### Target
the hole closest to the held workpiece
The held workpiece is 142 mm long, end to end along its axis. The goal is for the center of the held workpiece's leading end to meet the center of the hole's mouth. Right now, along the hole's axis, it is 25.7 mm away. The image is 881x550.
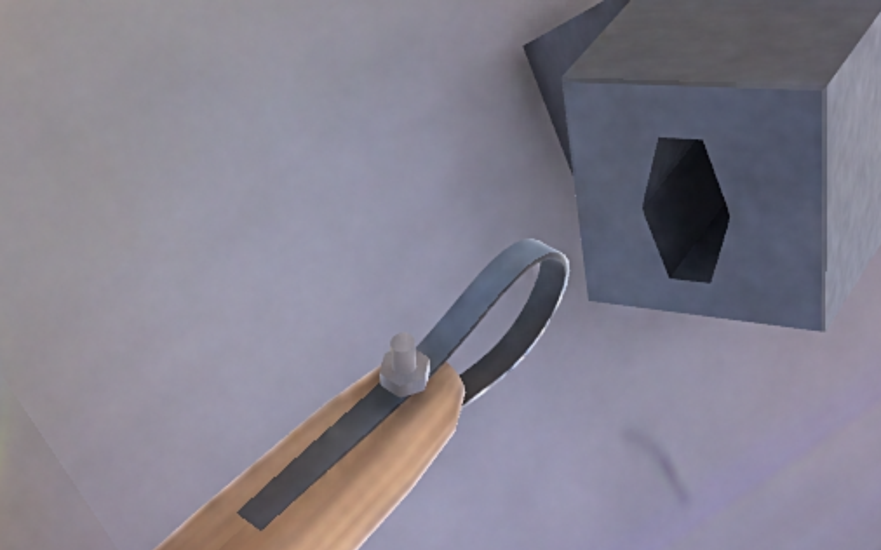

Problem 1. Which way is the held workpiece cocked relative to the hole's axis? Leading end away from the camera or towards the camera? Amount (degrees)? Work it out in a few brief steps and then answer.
If it were straight, the held workpiece would be seen about 43° from end-on
It's seen about 57° from end-on
Its tail end leans 57 - 43 = 14° away from the camera, so its leading end points towards the camera
Answer: 14° towards
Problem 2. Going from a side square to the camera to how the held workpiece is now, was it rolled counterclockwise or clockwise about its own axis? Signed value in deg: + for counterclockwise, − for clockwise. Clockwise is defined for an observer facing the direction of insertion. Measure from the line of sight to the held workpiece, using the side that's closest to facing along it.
+27
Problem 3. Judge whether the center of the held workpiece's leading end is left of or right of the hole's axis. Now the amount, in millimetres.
9.4 mm left
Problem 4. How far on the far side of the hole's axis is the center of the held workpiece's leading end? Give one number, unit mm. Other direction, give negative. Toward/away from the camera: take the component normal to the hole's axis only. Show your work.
Leading end at (557, 264), hole at (685, 212)
Gap along the axis ≈ 25.7 mm
Pushed straight in, it lands at (639, 161)
Its miss has a component of 15.5 px towards the camera
Scale that way ≈ 5.95 px/mm
Offset = 15.5 / 5.95 = 2.6 mm
Answer: -2.6
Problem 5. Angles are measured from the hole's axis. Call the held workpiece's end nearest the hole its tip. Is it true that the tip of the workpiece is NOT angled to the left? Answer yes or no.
yes
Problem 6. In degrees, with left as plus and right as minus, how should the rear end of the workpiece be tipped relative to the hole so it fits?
-7°
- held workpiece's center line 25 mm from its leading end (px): (432, 384)
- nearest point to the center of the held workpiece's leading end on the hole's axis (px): (606, 317)
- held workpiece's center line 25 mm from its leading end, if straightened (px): (466, 377)
